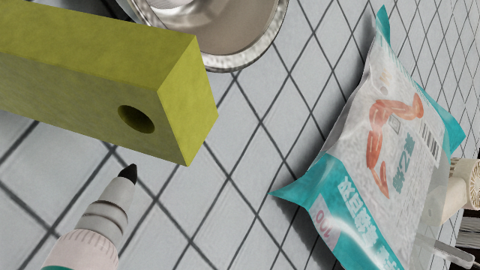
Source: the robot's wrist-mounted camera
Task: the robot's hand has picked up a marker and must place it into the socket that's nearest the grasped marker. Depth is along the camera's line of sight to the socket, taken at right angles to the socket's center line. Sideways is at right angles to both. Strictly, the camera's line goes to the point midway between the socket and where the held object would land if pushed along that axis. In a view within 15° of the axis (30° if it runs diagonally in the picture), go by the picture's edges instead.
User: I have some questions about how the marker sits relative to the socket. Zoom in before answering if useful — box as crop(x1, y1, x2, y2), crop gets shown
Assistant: crop(50, 70, 230, 250)
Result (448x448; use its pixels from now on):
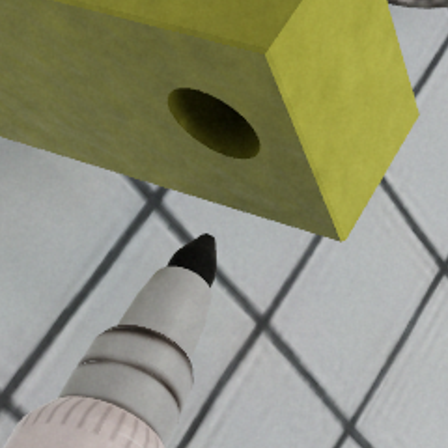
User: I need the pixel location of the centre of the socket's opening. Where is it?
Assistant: x=213, y=124
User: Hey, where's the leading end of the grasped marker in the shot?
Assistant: x=209, y=237
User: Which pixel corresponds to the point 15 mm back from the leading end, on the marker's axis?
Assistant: x=158, y=334
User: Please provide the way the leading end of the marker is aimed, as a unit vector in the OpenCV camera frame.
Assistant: [0.22, -0.65, 0.72]
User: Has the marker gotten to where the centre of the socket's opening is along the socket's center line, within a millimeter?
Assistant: no
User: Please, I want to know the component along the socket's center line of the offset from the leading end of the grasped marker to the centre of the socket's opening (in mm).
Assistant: 12.0
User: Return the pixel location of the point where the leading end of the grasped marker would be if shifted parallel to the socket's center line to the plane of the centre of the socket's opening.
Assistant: x=260, y=159
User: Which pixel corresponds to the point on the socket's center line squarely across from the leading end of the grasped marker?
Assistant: x=159, y=202
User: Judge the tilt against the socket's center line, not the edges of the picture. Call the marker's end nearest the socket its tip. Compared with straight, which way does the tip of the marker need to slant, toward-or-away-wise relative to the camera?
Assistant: Toward the camera
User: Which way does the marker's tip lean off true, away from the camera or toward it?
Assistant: Away
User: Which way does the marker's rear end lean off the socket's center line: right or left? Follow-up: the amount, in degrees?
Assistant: 4° right
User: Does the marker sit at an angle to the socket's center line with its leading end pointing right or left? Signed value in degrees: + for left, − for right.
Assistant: 4
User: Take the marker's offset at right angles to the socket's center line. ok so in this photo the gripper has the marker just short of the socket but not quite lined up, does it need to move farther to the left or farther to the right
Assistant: farther to the left
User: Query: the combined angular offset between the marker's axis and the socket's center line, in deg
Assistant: 18
